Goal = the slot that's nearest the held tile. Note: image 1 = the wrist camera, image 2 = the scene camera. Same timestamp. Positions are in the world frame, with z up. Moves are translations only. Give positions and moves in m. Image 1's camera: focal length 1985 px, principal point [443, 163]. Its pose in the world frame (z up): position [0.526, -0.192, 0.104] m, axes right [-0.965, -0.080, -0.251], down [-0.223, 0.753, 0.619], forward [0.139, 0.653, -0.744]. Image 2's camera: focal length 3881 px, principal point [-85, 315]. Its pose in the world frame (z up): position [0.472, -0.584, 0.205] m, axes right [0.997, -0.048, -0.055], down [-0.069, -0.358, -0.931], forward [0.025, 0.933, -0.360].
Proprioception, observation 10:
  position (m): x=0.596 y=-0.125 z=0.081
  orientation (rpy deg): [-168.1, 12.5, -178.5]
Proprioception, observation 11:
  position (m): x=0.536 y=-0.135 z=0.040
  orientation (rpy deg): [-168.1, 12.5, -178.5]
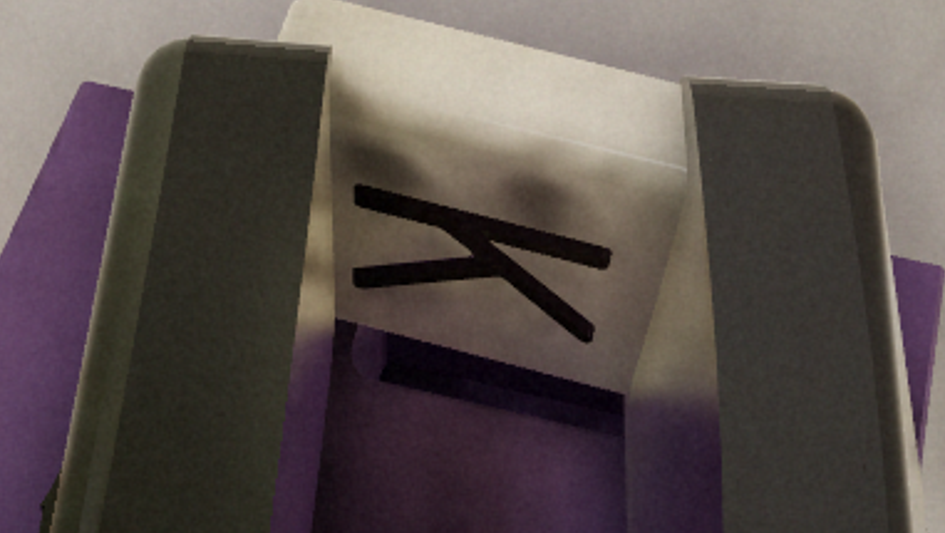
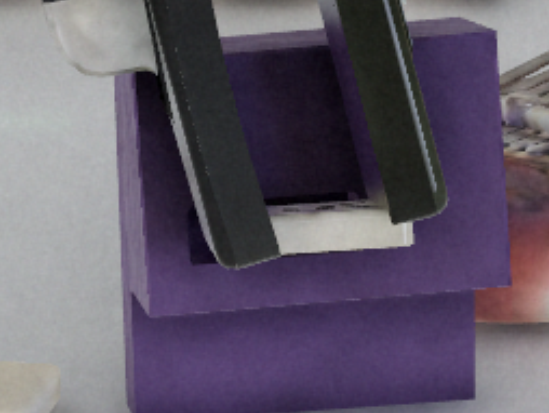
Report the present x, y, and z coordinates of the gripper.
x=0.536 y=-0.135 z=0.040
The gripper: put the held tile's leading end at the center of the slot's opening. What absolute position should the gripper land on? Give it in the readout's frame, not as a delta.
x=0.531 y=-0.133 z=0.039
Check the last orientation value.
[-168.1, 12.5, -178.5]
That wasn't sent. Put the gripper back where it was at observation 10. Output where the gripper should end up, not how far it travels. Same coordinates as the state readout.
x=0.596 y=-0.125 z=0.081
